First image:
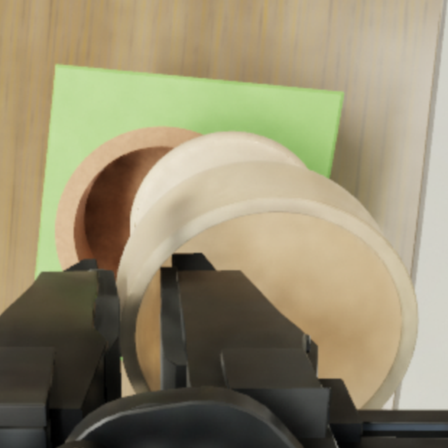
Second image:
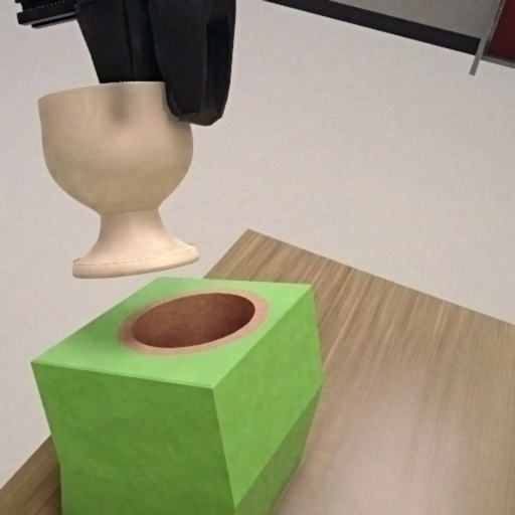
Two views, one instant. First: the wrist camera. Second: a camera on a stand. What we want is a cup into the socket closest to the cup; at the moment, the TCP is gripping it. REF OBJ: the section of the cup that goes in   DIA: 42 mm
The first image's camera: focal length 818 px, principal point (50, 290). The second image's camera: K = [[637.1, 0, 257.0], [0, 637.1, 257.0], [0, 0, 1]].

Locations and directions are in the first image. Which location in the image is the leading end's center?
(224, 224)

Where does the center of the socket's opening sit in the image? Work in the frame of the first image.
(158, 233)

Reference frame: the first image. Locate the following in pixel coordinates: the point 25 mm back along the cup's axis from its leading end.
(239, 266)

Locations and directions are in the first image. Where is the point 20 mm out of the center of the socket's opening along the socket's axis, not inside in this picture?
(158, 245)

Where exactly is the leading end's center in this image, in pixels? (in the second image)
(137, 266)

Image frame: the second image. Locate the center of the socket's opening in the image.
(193, 318)

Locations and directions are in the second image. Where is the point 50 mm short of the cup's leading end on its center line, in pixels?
(115, 115)

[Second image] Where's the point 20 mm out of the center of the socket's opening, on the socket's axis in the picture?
(183, 263)

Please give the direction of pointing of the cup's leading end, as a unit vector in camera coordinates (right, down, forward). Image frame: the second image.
[0.12, 0.99, 0.12]

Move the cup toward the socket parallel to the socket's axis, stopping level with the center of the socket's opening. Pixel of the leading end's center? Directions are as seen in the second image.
(149, 323)

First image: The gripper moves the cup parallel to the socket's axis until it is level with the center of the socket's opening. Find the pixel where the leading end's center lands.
(218, 213)

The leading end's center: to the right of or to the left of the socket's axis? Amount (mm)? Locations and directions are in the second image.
Left, 15.0 mm

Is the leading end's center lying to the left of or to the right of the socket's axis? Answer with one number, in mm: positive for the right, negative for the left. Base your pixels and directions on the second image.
-15.0

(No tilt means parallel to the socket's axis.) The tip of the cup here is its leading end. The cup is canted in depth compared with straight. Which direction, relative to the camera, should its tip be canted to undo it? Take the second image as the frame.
Away from the camera

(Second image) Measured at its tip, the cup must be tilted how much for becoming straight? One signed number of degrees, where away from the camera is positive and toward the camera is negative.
+11°

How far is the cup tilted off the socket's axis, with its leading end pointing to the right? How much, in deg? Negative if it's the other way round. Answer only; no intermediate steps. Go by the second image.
-4

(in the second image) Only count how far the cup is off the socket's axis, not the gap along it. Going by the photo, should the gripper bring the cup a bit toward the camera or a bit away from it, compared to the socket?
A bit toward the camera, 3.6 mm.

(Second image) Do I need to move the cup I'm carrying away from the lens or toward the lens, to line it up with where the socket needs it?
I need to move it toward the lens.

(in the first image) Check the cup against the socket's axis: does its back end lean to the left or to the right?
Right

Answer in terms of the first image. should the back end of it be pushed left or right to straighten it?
left

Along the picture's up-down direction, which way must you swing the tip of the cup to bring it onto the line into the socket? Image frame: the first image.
Downward
